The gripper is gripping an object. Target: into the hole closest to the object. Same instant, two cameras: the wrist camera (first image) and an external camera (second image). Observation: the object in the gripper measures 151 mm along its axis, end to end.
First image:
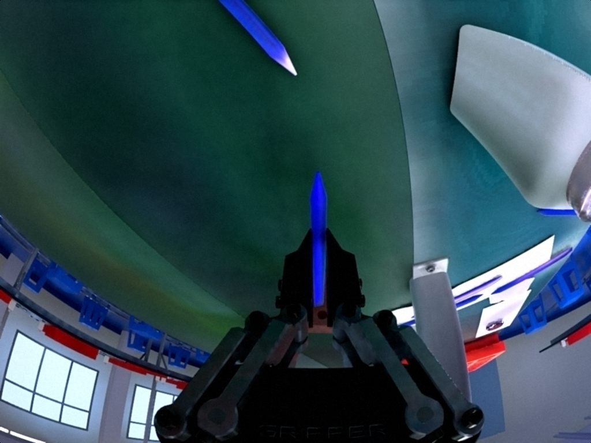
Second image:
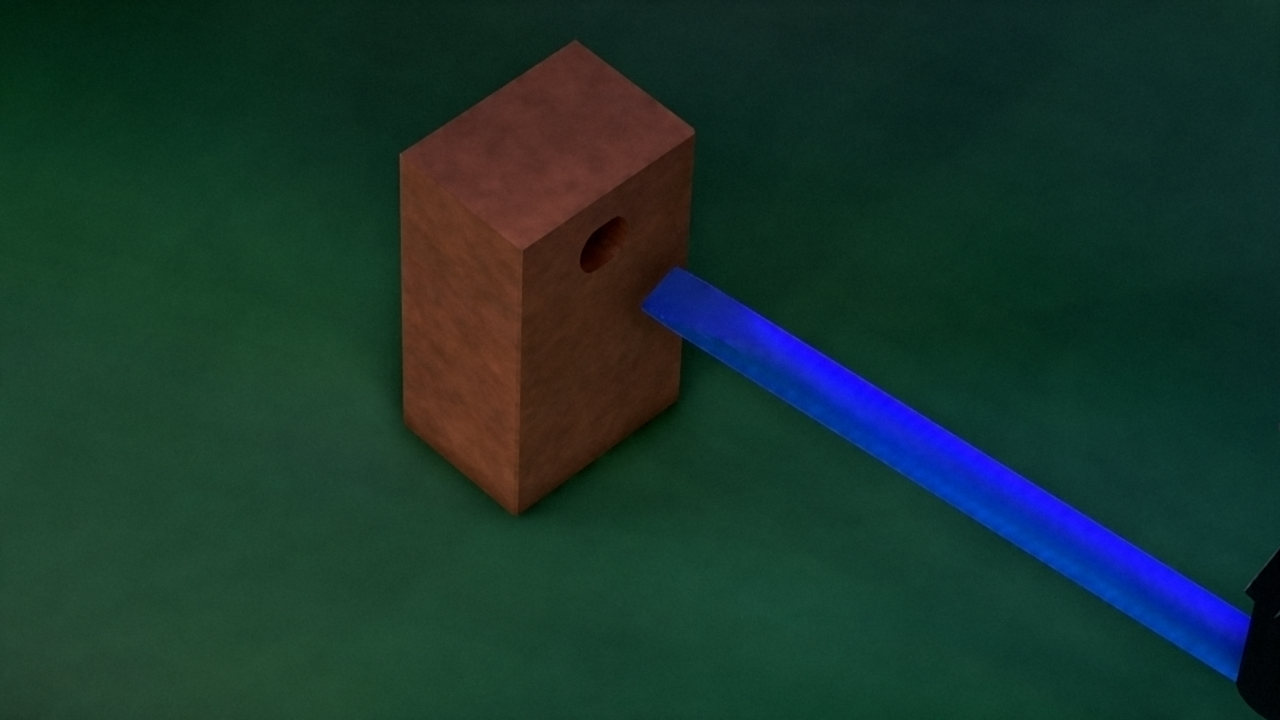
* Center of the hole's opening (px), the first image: (322, 314)
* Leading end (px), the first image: (318, 305)
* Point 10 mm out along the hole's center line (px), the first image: (323, 311)
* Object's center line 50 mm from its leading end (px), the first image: (318, 280)
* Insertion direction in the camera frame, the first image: [-0.04, 0.66, 0.75]
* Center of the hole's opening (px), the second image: (604, 244)
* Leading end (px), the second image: (657, 286)
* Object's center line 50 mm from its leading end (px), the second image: (940, 462)
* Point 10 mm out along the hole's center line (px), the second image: (653, 283)
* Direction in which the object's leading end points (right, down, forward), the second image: [-0.77, -0.49, 0.40]
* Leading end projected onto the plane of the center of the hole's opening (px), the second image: (623, 260)
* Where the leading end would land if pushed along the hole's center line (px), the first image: (317, 308)

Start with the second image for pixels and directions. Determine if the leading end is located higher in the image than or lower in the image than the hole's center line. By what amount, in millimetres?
0.0 mm

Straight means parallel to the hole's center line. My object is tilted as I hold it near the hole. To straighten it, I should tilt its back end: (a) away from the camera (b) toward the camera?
b

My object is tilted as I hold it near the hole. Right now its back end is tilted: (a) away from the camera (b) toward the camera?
a

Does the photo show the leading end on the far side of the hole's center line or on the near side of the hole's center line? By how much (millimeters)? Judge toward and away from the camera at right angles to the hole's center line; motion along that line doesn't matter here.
Far side, 7.6 mm

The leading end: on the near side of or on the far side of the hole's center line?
Far side

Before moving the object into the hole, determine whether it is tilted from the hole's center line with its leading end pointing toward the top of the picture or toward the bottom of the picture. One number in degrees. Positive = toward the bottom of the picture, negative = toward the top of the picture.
6

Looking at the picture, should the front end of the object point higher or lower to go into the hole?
higher

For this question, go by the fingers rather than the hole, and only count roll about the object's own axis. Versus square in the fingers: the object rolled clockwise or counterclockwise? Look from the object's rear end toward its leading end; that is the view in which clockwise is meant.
Counterclockwise
